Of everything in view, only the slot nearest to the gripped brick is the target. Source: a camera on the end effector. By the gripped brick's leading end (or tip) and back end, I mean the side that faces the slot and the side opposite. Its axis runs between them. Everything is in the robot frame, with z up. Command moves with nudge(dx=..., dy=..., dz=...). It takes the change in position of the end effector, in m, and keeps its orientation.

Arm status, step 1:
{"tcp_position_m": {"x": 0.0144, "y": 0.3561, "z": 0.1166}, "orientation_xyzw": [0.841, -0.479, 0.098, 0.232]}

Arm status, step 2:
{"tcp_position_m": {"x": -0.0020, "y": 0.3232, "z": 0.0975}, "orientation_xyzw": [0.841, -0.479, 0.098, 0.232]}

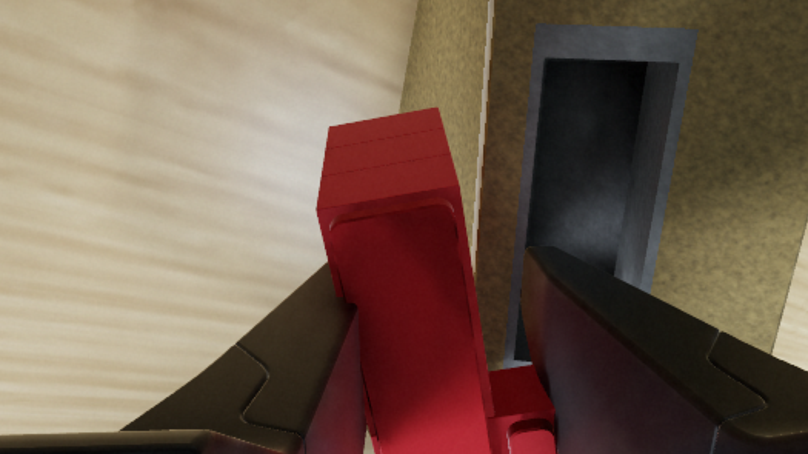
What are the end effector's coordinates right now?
{"x": -0.0020, "y": 0.3232, "z": 0.0975}
